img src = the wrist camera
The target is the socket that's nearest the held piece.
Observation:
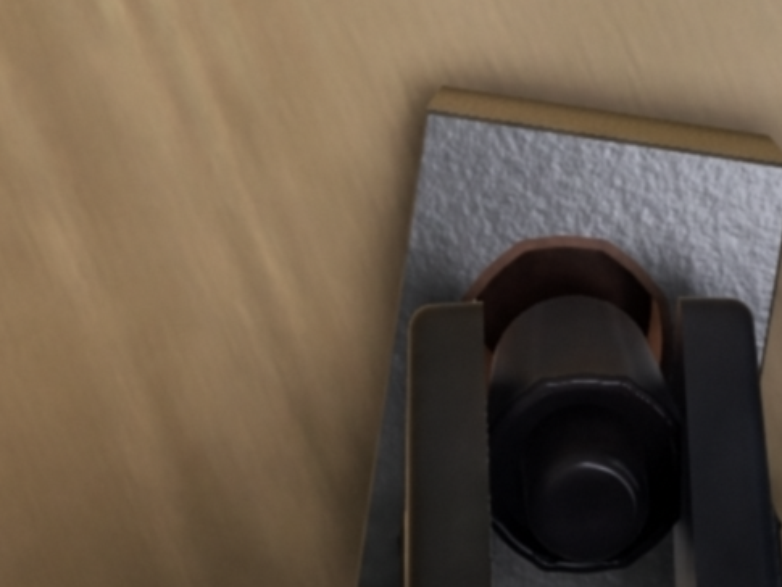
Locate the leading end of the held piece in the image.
(572, 370)
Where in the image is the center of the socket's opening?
(564, 342)
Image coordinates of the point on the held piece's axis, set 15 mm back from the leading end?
(580, 438)
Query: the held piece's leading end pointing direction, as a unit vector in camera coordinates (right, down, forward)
[-0.06, -0.19, 0.98]
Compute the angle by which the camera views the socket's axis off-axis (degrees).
15°
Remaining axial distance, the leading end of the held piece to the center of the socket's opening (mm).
8.4 mm
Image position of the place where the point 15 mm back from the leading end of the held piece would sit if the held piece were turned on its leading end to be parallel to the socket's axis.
(573, 419)
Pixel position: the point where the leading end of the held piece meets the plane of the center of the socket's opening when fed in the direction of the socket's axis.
(571, 347)
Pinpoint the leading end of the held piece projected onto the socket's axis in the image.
(564, 366)
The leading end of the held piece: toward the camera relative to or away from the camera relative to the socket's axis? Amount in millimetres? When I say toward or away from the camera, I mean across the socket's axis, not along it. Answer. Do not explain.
away, 0.5 mm
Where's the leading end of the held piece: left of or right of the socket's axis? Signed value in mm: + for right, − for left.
0.7
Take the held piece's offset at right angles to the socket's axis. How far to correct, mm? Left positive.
0.7 mm
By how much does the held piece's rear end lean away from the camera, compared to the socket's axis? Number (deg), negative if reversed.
7
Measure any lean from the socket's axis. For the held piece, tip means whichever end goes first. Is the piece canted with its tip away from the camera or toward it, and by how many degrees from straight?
Tip toward the camera, 7°
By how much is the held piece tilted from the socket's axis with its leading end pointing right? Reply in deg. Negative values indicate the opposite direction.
-2
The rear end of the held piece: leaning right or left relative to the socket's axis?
right
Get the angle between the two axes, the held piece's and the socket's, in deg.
7°
